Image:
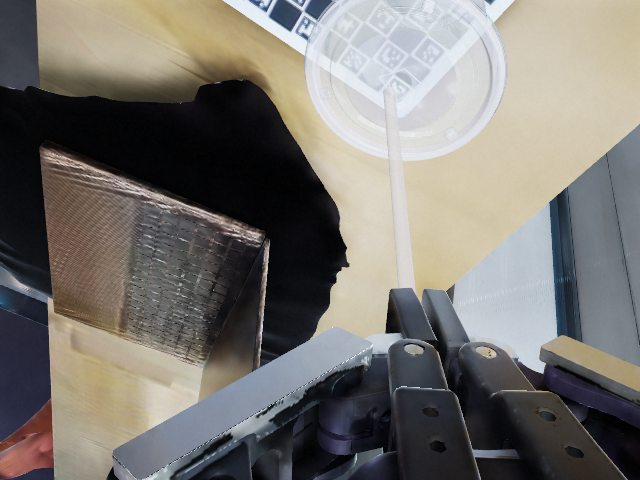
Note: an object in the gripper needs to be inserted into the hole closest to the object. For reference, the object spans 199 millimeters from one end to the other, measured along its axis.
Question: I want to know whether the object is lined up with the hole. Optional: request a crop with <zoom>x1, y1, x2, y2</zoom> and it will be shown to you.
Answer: <zoom>320, 20, 420, 120</zoom>
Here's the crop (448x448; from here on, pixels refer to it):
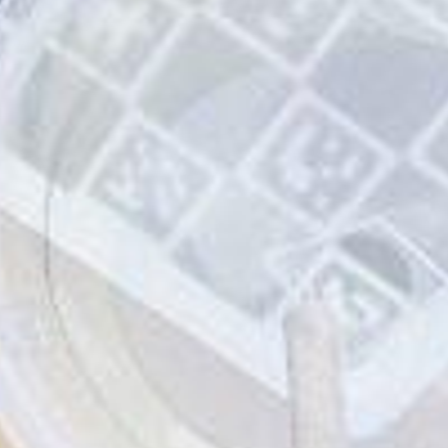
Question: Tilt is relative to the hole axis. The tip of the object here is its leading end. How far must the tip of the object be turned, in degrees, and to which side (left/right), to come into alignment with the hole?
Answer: 11 degrees, right
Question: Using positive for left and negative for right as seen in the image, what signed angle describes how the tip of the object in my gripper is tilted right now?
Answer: 11°
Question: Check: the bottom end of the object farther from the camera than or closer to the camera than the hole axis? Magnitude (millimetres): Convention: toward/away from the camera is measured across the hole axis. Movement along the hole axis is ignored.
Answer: Farther, 1.1 mm
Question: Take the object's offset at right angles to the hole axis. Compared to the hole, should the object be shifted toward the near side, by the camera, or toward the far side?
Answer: Toward the near side, 1.1 mm.
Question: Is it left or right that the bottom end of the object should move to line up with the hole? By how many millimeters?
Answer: Right, 3.3 mm
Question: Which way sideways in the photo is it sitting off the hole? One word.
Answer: left
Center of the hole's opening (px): x=349, y=289
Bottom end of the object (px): x=309, y=322
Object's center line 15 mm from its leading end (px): x=316, y=401
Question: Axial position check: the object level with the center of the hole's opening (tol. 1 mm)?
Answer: No
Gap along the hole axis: 6.4 mm
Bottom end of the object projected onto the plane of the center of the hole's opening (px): x=318, y=291
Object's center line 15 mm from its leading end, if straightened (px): x=289, y=398
